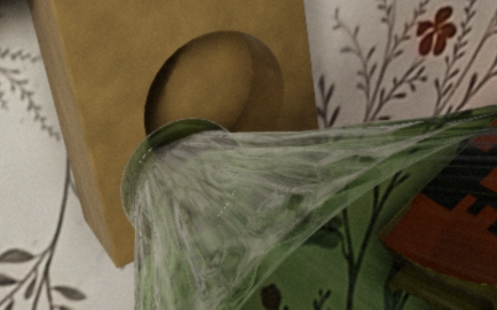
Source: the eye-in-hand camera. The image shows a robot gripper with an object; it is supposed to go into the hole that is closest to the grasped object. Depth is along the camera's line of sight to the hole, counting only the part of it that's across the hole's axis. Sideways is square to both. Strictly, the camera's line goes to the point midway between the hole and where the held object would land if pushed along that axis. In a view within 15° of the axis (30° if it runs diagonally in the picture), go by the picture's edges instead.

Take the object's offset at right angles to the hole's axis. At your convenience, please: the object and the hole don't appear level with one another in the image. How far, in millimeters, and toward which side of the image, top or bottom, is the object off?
Toward the bottom, 18 mm
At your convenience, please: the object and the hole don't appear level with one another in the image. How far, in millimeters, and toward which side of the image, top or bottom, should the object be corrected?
Toward the top, 18 mm
